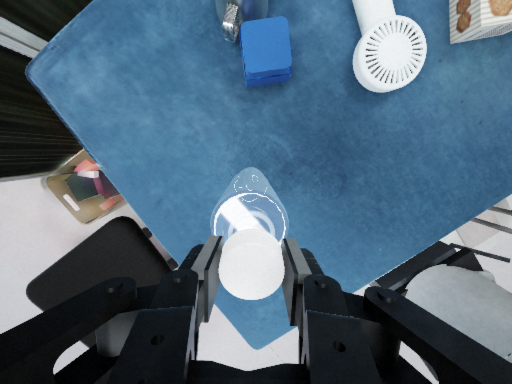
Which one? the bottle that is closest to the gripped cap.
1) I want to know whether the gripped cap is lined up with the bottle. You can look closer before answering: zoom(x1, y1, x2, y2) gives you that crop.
zoom(190, 200, 300, 310)
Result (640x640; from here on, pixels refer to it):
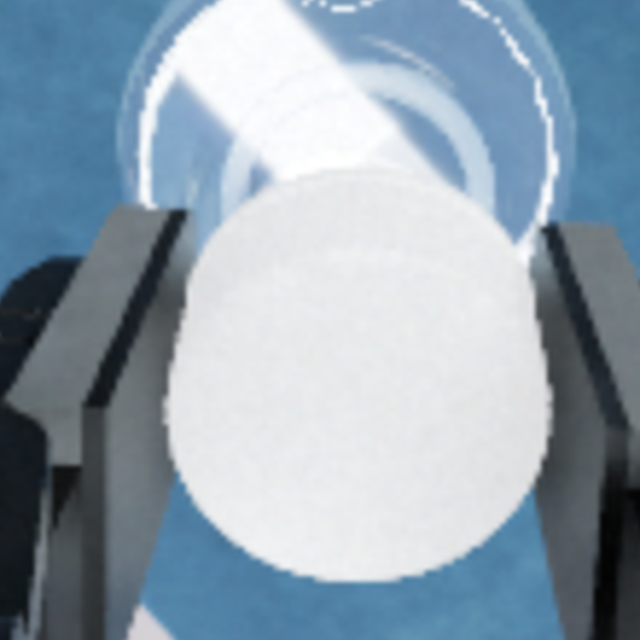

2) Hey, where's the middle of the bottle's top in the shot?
(358,202)

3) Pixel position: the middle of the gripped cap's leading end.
(360,326)

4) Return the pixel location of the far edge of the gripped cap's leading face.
(358,476)

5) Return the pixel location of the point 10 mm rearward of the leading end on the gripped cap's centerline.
(359,391)

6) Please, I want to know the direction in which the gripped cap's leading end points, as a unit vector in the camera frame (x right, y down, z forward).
[-0.01, -0.27, 0.96]

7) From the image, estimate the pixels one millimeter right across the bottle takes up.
8.8

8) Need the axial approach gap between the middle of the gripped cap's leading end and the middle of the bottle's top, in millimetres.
30.6

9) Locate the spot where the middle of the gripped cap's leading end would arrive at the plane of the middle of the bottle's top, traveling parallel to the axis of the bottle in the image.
(361,202)

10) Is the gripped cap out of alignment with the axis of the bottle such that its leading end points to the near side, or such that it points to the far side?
near side

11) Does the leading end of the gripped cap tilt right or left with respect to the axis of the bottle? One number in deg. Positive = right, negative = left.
0
